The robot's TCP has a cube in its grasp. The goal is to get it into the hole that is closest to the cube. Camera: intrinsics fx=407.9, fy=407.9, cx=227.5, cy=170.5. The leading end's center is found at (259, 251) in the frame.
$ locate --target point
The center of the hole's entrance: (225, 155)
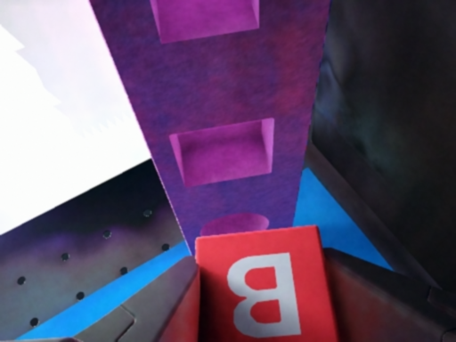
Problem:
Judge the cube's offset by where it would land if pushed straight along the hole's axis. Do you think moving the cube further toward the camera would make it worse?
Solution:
Yes
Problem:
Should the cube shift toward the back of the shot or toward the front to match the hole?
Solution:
Toward the back
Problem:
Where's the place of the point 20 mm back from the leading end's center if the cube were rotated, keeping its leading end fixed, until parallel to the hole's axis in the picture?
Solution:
(275, 327)
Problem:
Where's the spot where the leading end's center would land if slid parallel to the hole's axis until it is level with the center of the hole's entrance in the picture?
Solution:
(237, 145)
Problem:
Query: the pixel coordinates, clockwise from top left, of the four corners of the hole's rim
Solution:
(168, 134), (274, 117), (271, 172), (185, 187)
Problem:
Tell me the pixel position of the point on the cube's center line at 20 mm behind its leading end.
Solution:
(267, 328)
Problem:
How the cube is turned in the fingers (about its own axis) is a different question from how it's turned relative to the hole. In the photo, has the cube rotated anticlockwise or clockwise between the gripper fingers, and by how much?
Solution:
It has rotated 6° anticlockwise between the fingers.
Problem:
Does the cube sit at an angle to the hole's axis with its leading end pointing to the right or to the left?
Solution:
right
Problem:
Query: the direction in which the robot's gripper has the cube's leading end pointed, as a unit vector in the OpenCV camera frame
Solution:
[-0.06, -0.85, 0.52]
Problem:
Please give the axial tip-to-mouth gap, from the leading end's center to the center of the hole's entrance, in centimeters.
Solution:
3.5 cm
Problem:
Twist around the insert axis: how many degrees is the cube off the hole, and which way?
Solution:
3°, counterclockwise
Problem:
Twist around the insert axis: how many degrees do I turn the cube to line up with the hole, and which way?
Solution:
3°, clockwise
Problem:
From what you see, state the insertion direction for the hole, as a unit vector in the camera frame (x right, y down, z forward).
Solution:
[-0.16, -0.84, 0.53]
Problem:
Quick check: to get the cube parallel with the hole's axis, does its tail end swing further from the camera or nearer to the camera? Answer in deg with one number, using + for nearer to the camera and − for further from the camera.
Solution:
0
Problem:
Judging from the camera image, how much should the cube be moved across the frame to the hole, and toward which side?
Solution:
4 mm toward the left
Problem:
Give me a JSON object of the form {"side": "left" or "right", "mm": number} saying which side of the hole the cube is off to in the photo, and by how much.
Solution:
{"side": "right", "mm": 4}
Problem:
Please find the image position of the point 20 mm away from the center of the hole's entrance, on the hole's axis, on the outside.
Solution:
(235, 210)
